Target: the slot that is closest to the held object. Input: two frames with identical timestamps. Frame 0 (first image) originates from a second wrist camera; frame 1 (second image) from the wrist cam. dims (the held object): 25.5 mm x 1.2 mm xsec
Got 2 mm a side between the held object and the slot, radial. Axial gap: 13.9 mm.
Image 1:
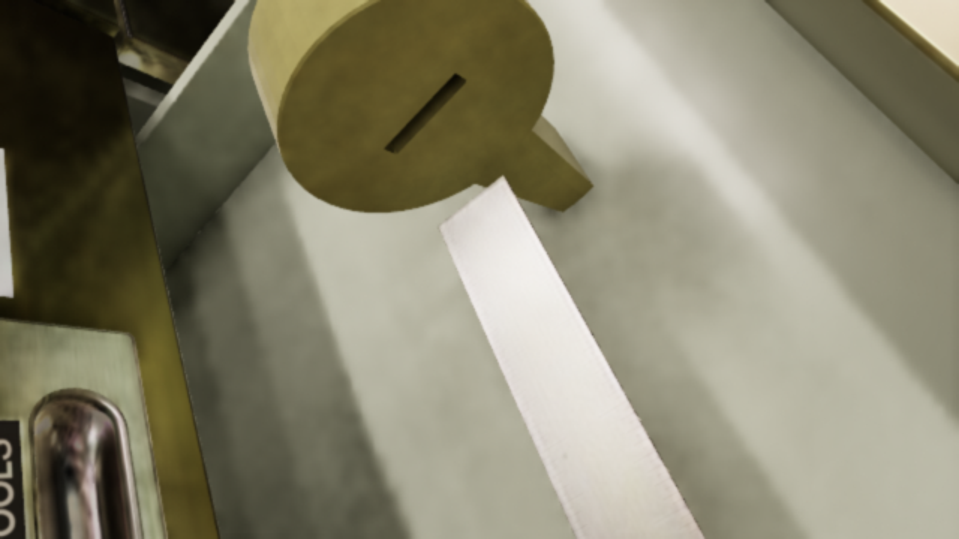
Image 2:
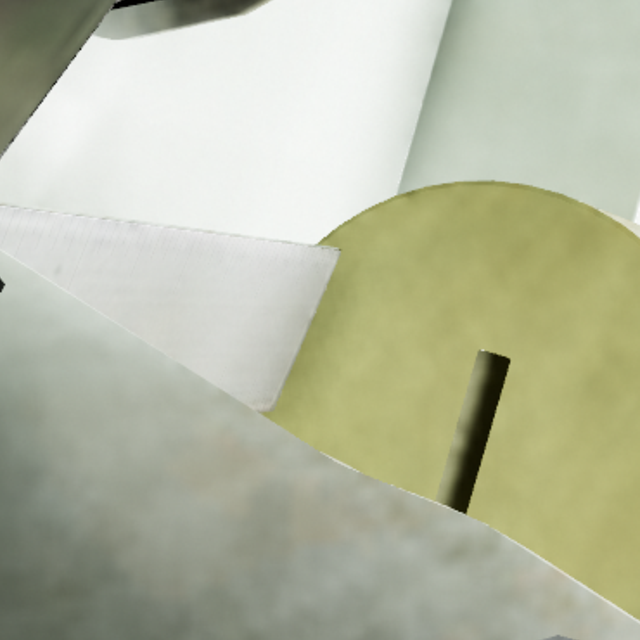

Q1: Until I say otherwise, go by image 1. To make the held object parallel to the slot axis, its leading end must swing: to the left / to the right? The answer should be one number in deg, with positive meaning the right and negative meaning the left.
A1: -1
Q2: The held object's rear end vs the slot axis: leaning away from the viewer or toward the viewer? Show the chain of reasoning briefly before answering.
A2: Leading end at [470, 201]
50 mm back along its center line: [538, 337]
If it were straight, that would be at [545, 340]
The difference has a component of 5.8 px toward the viewer
At about 1.45 px/mm, that's 5.8 / 1.45 = 4.0 mm
Its rear end leans asin(4.0 / 50) = 5° that way, so its leading end points away from the viewer
Final answer: Toward
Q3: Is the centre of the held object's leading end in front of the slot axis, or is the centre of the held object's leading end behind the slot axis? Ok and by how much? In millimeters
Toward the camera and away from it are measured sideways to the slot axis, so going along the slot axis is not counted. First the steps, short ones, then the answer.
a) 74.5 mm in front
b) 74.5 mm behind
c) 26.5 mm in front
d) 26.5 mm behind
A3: Image 1: leading end at [470, 201], slot at [424, 115]
Image 2: leading end at [304, 329], slot at [467, 450]
Let g be the gap along the axis, d the offset away from image 1's camera, and s the offset to the right in image 1
s ≈ 0.0 mm
In image 1 it looks 28.2 mm out along the axis: 0.73 g + 0.68 d = 28.2
In image 2 it looks -19.6 mm across the axis (down is positive): -0.74 d + 0.67 s = -19.6
Solving: g = 14.0 mm, d = 26.5 mm
Final answer: d
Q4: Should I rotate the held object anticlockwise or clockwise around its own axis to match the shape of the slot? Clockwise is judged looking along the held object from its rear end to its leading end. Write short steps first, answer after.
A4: Across its leading end, its midline runs from [438, 226] to [504, 175]
Matched to the slot, that would run from [442, 228] to [500, 172]
So it's rolled about 8° clockwise
Final answer: Anticlockwise
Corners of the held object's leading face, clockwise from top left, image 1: [437, 225], [503, 174], [505, 176], [439, 227]
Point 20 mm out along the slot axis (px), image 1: [452, 166]
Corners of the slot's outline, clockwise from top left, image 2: [478, 348], [511, 358], [455, 551], [423, 540]
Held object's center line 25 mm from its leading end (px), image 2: [238, 330]
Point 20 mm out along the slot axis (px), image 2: [419, 455]
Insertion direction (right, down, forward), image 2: [0.41, 0.03, 0.91]
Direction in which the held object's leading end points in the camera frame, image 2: [0.34, 0.00, 0.94]
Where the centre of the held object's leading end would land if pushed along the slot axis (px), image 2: [342, 332]
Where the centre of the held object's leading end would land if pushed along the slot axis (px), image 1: [453, 168]
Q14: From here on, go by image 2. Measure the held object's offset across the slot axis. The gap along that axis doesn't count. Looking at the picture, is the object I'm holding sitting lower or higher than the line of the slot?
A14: higher
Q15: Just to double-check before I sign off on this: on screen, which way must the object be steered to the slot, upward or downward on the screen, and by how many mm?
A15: Downward, 17.5 mm
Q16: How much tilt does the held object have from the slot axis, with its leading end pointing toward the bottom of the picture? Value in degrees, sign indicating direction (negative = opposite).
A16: -2
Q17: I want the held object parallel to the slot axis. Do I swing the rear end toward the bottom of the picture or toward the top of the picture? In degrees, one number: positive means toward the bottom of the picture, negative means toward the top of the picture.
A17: -2
